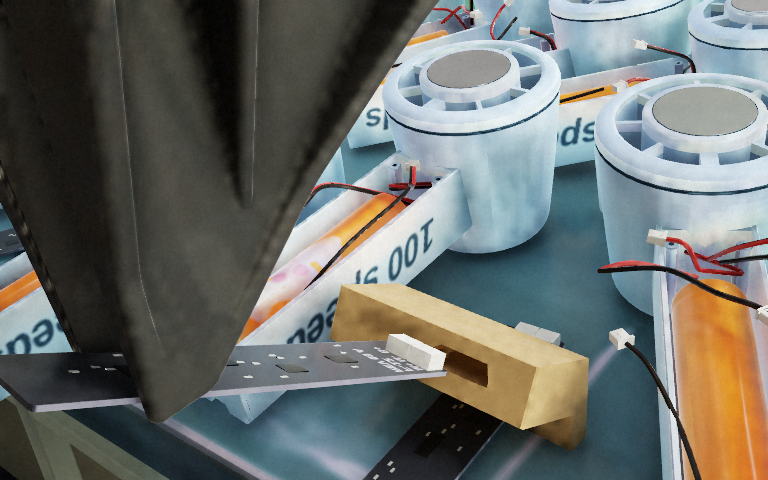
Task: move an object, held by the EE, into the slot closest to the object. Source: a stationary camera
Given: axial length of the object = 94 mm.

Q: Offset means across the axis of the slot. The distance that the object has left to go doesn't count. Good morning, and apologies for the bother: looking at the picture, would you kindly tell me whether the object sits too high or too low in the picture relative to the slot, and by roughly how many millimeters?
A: Too high, by 3.8 mm

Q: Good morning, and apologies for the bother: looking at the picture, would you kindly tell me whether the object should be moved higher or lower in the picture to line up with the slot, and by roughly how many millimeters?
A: Lower, by 3.8 mm

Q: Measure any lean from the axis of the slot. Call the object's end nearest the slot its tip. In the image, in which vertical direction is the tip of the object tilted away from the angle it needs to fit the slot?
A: Down

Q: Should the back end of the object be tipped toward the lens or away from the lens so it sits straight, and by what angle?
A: Toward the lens, 4°

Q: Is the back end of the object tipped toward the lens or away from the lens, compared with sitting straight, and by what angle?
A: Away from the lens, 4°

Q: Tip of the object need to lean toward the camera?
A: No
